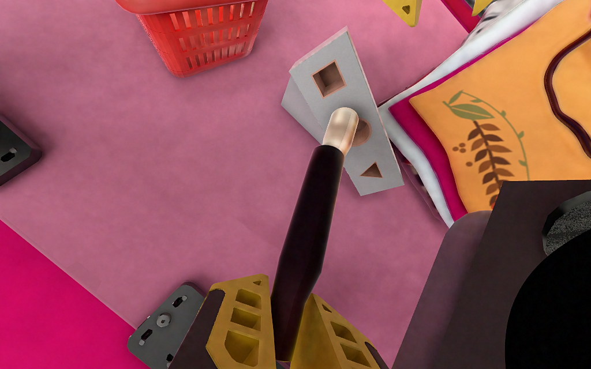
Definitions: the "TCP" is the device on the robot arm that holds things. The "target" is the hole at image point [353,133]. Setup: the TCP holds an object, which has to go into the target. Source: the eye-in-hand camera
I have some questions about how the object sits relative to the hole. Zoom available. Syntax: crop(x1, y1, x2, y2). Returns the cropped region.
crop(230, 40, 440, 250)
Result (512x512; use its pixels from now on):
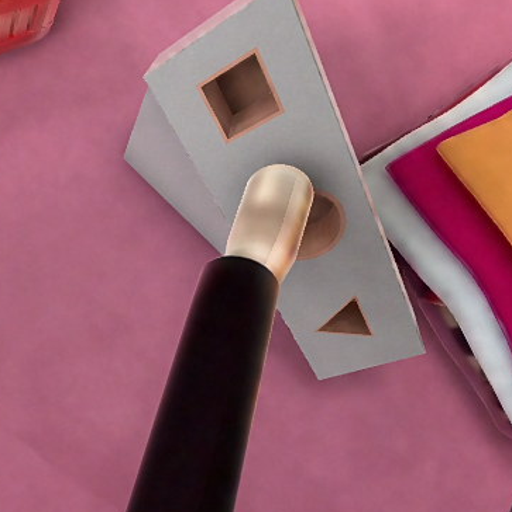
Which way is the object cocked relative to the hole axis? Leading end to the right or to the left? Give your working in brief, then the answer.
Leading end at [279, 190]
50 mm back along its center line: [252, 297]
If it were straight, that would be at [278, 272]
The difference has a component of 27.5 px to the left
At about 3.56 px/mm, that's 27.5 / 3.56 = 7.7 mm
Its rear end leans asin(7.7 / 50) = 9° that way, so its leading end points to the right
So: Right
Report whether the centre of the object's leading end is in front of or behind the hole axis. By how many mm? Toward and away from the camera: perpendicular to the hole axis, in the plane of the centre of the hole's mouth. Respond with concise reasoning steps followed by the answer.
Leading end at [279, 190], hole at [302, 226]
Gap along the axis ≈ 12.7 mm
Pushed straight in, it lands at [279, 175]
Its miss has a component of 53.8 px toward the viewer
Scale that way ≈ 2.42 px/mm
Offset = 53.8 / 2.42 = 22.2 mm
So: 22.2 mm in front
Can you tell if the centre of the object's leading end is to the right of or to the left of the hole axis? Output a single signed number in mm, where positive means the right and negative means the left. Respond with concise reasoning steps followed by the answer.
Leading end at [279, 190], hole at [302, 226]
Gap along the axis ≈ 12.7 mm
Pushed straight in, it lands at [279, 175]
Its miss has a component of 21.3 px to the left
Scale that way ≈ 2.73 px/mm
Offset = 21.3 / 2.73 = 7.8 mm
So: -7.8
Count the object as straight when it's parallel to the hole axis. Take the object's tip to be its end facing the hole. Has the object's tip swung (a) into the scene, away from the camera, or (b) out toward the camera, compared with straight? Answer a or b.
b
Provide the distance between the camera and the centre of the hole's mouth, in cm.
20.4 cm
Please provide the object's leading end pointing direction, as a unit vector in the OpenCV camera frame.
[0.29, -0.81, 0.51]
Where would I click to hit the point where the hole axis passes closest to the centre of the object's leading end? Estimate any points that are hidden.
[302, 244]
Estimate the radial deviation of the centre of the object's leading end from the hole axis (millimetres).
23.6
